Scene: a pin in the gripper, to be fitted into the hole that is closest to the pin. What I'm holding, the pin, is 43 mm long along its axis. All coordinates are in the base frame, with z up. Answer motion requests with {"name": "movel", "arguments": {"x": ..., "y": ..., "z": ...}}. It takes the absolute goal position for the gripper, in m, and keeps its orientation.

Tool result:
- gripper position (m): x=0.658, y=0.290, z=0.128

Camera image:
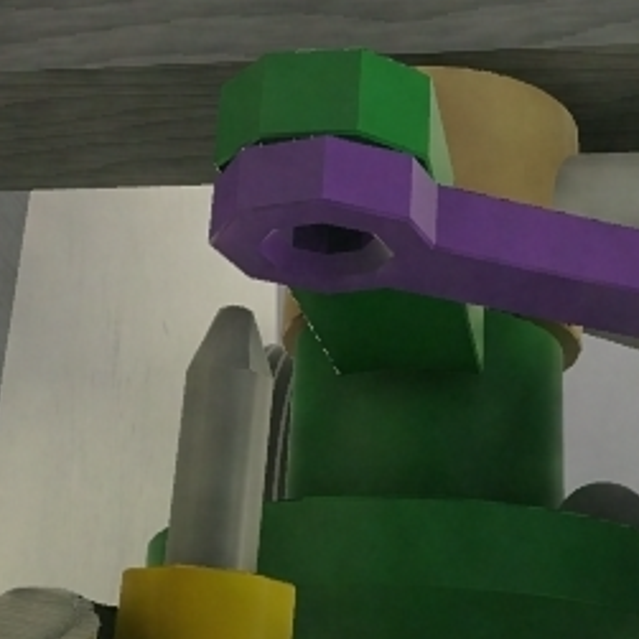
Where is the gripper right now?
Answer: x=0.658, y=0.290, z=0.128
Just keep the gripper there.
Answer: {"name": "movel", "arguments": {"x": 0.658, "y": 0.290, "z": 0.128}}
